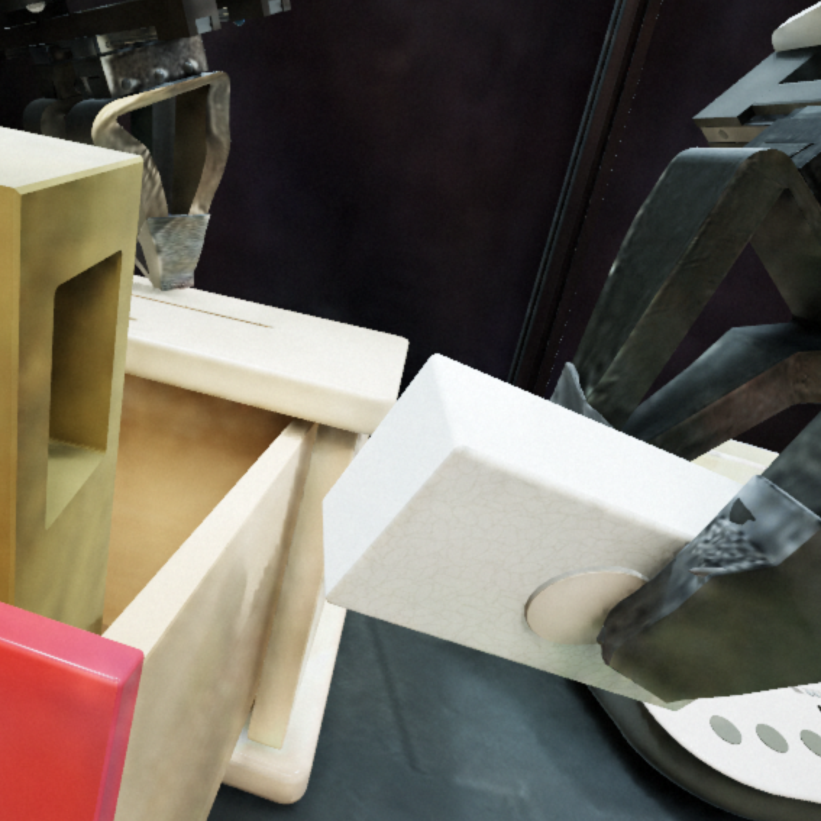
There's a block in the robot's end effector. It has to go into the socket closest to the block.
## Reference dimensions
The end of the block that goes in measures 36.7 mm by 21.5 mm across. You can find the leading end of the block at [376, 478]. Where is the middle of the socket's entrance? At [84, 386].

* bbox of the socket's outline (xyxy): [45, 248, 122, 533]
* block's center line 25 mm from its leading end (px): [513, 529]
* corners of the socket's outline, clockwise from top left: [54, 288], [122, 248], [106, 454], [45, 533]
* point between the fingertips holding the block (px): [552, 596]
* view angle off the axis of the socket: 71°
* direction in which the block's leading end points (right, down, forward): [-0.91, -0.36, -0.23]
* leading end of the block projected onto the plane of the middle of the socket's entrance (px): [76, 408]
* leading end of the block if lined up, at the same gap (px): [381, 455]
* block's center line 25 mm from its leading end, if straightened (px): [542, 517]
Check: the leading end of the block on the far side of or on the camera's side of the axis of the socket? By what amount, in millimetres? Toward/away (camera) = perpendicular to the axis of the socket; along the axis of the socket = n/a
camera's side, 1 mm
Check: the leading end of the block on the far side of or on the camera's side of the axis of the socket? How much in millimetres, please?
camera's side, 1 mm
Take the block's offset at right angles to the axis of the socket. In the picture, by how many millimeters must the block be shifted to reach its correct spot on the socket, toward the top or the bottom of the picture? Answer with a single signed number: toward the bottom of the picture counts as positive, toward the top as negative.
-4 mm
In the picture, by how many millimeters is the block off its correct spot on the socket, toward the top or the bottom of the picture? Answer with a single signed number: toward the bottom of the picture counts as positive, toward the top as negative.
+4 mm
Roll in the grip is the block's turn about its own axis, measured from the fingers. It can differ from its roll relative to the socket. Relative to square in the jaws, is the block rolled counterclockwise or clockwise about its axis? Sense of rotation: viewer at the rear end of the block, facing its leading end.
counterclockwise
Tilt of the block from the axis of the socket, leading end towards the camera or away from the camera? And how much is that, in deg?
towards, 18°
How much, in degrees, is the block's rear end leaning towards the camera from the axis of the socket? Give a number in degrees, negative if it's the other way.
-18
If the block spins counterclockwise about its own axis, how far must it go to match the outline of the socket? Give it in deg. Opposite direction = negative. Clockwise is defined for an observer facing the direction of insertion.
-11
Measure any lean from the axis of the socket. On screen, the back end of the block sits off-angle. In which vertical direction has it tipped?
Down
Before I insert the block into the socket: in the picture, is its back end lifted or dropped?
Dropped
